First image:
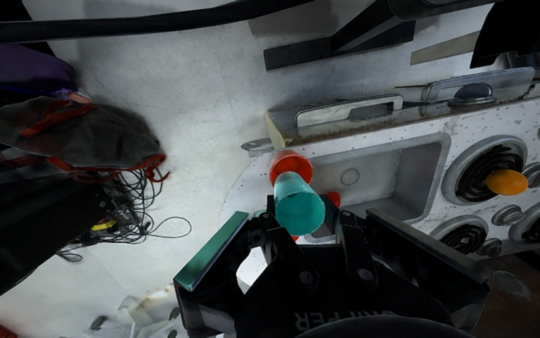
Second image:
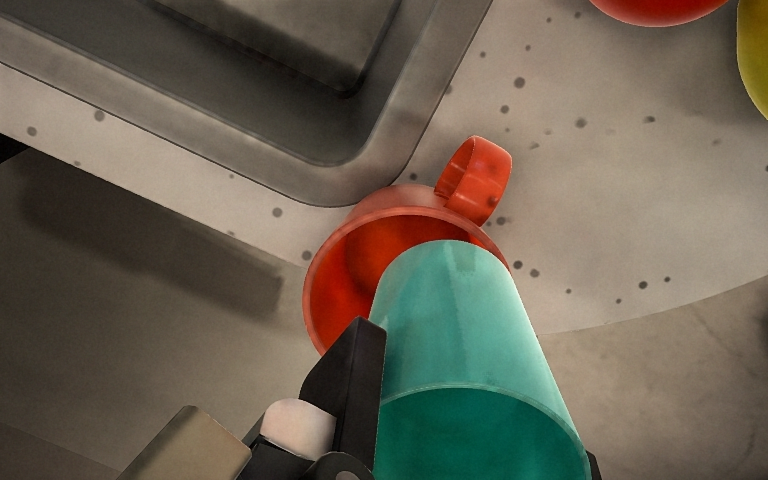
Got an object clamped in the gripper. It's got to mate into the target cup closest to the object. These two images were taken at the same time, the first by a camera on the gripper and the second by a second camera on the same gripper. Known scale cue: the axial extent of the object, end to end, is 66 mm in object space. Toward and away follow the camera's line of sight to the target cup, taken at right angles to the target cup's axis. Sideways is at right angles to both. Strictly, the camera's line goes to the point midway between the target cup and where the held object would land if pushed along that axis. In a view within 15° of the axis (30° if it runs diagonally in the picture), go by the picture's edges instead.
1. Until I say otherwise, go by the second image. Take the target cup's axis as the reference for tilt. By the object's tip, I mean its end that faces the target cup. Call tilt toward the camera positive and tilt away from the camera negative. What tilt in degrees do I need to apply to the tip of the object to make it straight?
-5°
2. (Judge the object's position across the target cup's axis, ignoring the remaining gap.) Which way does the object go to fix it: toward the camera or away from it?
Away from the camera, 4.4 mm.
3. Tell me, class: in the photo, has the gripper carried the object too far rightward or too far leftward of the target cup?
It has carried it too far rightward.
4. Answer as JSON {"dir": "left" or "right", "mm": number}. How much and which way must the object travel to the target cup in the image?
{"dir": "left", "mm": 10.0}
